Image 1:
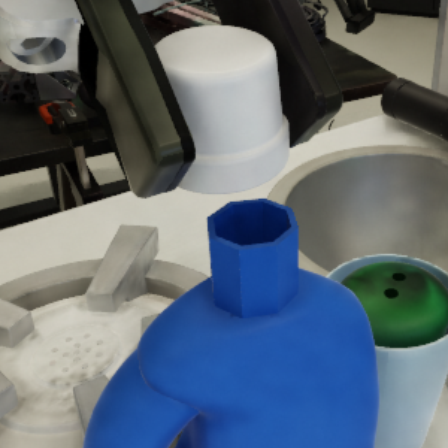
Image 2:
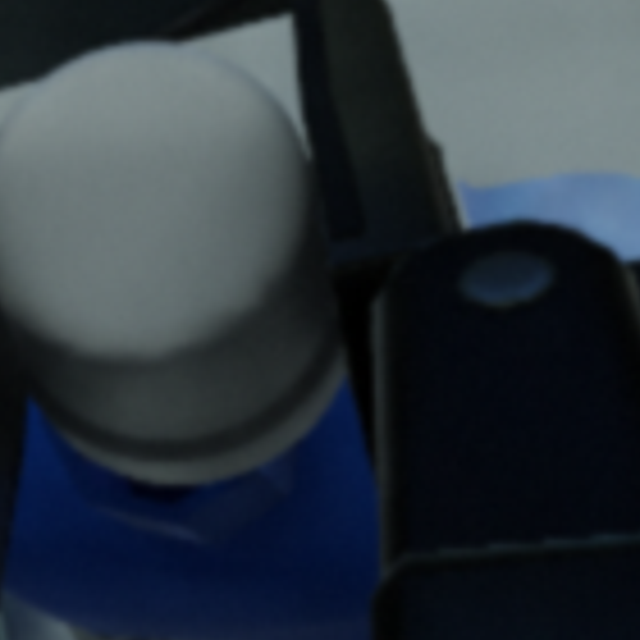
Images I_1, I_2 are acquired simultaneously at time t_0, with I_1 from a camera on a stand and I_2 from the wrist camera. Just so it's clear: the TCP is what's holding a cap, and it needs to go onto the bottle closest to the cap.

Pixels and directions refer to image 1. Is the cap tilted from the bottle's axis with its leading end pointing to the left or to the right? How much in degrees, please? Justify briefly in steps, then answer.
Leading end at [224, 155]
20 mm back along its center line: [215, 63]
If it were straight, that would be at [218, 58]
The difference has a component of 2.9 px to the left
At about 5.76 px/mm, that's 2.9 / 5.76 = 0.5 mm
Its back end leans asin(0.5 / 20) = 1° that way, so its leading end points to the right
Answer: 1° right

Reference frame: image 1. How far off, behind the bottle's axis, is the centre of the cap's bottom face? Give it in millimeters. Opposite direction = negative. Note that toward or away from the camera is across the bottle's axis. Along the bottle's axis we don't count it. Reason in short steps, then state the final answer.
Image 1: leading end at [224, 155], bottle at [252, 222]
Image 2: leading end at [186, 306], bottle at [157, 396]
Let g be the gap along the axis, d the offset away from image 1's camera, and s the offset to the right in image 1
s ≈ -5.0 mm
In image 1 it looks 13.4 mm out along the axis: 0.83 g + 0.56 d + 0.01 s = 13.4
In image 2 it looks -6.3 mm across the axis (down is positive): 0.94 d + 0.35 s = -6.3
Solving: g = 19.5 mm, d = -4.8 mm
Answer: -4.8

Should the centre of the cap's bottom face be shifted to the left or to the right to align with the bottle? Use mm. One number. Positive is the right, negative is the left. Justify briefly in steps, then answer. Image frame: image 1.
Leading end at [224, 155], bottle at [252, 222]
Gap along the axis ≈ 19.7 mm
Pushed straight on, it lands at [229, 237]
Its miss has a component of 23.9 px to the left
Scale that way ≈ 4.78 px/mm
Offset = 23.9 / 4.78 = 5.0 mm
Answer: 5.0

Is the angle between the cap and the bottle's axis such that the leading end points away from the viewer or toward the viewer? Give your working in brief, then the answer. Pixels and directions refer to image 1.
If it were straight, the cap would be seen about 62° from end-on
It's seen about 55° from end-on
Its back end leans 62 - 55 = 7° toward the viewer, so its leading end points away from the viewer
Answer: Away
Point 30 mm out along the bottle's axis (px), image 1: [247, 96]
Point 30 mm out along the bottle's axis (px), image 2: [66, 323]
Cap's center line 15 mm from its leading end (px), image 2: [156, 235]
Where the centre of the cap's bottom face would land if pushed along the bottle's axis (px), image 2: [231, 356]

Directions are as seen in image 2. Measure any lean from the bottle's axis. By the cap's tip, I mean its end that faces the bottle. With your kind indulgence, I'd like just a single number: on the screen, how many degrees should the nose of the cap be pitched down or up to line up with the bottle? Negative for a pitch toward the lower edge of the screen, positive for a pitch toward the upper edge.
+6°
